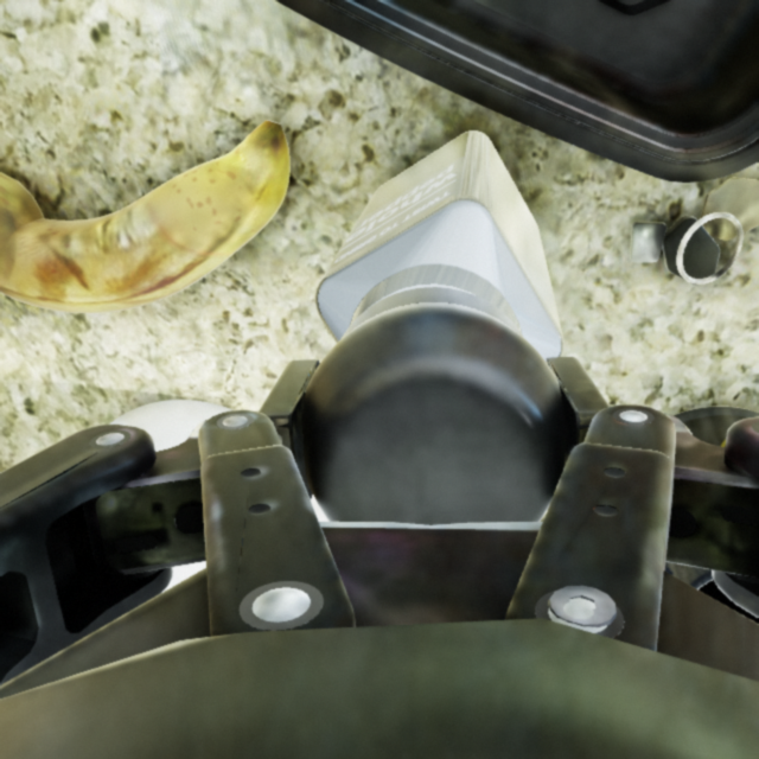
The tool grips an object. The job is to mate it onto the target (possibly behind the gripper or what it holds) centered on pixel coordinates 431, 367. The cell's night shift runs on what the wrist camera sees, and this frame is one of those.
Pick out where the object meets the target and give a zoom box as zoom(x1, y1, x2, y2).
zoom(220, 260, 560, 600)
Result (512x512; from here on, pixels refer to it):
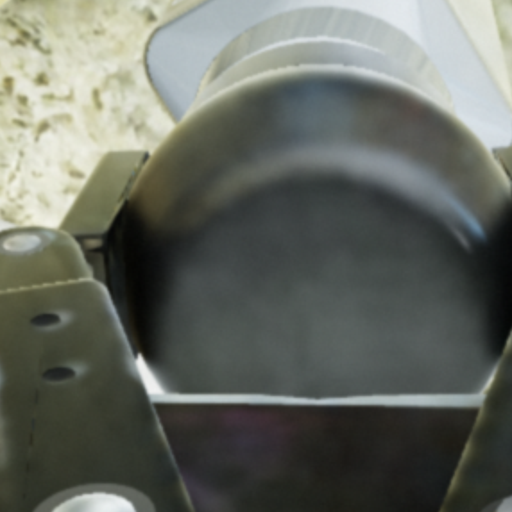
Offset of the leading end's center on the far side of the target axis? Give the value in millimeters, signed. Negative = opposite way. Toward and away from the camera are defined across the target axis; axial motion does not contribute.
+1.7
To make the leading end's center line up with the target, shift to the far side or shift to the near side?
near side
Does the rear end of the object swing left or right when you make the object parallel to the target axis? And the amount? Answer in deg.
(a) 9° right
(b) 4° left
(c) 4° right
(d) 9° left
b
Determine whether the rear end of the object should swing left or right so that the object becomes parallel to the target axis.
left
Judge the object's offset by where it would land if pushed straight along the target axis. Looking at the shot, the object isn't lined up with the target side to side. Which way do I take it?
Left
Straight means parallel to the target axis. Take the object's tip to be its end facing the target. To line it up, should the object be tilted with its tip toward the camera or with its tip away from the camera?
Tilt it 6° with its tip toward the camera.
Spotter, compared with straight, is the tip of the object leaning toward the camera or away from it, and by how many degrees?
Away from the camera, 6°
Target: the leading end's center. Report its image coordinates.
[318, 188]
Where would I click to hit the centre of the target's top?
[317, 161]
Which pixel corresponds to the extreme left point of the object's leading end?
[166, 169]
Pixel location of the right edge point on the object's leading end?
[471, 208]
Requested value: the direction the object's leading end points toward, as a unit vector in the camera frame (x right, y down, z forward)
[0.06, -0.38, 0.92]
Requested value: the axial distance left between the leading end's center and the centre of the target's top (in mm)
5.7
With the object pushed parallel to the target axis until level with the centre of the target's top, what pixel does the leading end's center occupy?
[321, 171]
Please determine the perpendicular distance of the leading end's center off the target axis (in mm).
1.8
